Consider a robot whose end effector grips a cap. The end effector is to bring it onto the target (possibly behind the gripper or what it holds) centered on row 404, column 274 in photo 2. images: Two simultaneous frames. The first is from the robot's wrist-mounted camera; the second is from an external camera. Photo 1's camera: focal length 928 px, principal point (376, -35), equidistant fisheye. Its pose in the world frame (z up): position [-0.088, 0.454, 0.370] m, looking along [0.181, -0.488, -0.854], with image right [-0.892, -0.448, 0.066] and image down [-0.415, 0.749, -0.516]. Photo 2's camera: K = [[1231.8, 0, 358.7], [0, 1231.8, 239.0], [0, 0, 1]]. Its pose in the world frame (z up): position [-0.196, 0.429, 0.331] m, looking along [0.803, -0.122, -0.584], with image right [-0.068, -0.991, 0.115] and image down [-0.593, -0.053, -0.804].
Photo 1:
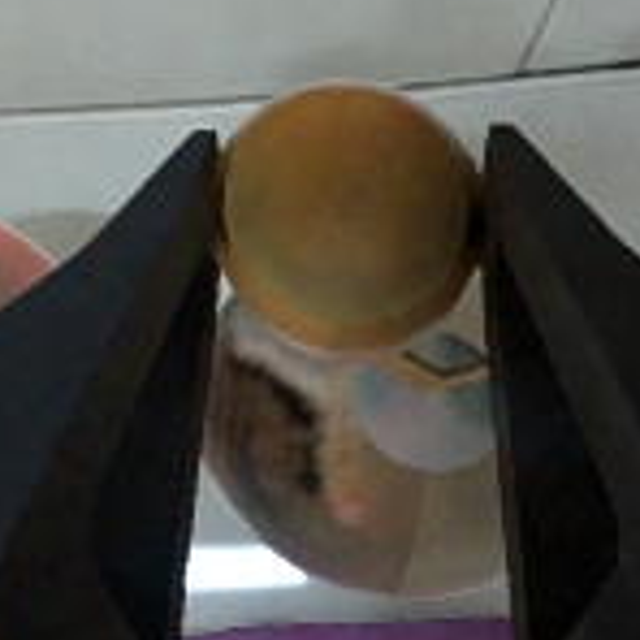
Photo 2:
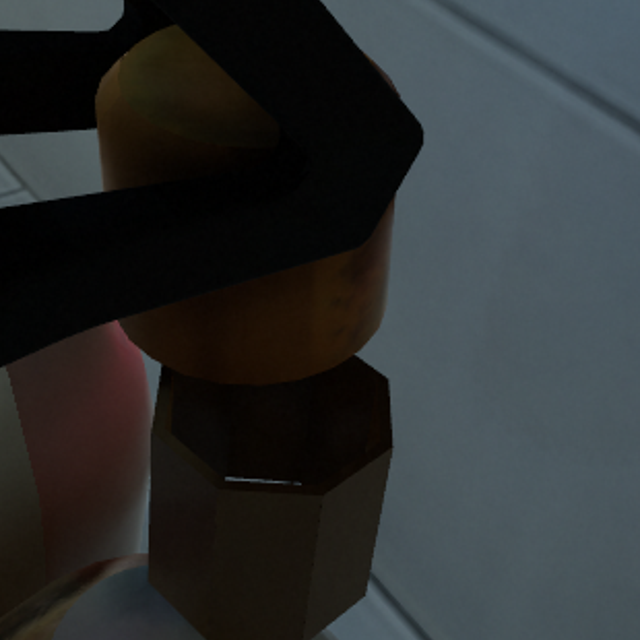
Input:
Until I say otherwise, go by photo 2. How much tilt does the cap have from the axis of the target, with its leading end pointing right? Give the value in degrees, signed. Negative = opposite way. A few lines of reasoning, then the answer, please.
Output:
Leading end at (250, 287)
20 mm back along its center line: (254, 148)
If it were straight, that would be at (262, 148)
The difference has a component of 7.5 px left
At about 8.99 px/mm, that's 7.5 / 8.99 = 0.8 mm
Its upper end leans asin(0.8 / 20) = 2° that way, so its leading end points right
=> 2
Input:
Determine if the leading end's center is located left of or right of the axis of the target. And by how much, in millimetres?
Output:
left, 4.0 mm
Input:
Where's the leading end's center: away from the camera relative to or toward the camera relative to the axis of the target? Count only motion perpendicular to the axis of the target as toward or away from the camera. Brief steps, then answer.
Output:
Photo 2: leading end at (250, 287), target at (274, 404)
Photo 1: leading end at (351, 250), target at (454, 286)
Let g be the gap along the axis, d the offset away from photo 2's camera, and s the offset to the right in photo 2
s ≈ -4.0 mm
In photo 2 it looks 13.7 mm out along the axis: 0.72 g + 0.69 d + 0.01 s = 13.7
In photo 1 it looks -15.0 mm across the axis (right is positive): -0.99 d - 0.11 s = -15.0
Solving: g = 4.1 mm, d = 15.6 mm
=> away
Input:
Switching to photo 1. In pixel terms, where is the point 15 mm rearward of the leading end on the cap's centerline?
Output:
(355, 229)
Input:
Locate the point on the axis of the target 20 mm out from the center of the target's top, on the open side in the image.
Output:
(476, 255)
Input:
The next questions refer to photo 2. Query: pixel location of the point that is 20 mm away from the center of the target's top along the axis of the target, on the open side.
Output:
(289, 264)
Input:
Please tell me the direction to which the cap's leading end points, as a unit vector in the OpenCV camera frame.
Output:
[-0.07, 0.80, 0.60]
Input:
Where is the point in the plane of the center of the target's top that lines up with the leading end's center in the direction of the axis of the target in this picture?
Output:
(248, 313)
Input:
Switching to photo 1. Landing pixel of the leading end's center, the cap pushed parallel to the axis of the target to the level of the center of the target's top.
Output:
(350, 257)
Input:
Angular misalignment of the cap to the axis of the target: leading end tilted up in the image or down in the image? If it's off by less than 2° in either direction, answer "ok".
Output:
up
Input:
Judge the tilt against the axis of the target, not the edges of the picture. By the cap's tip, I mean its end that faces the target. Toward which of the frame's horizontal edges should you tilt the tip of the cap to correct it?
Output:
Toward the bottom edge
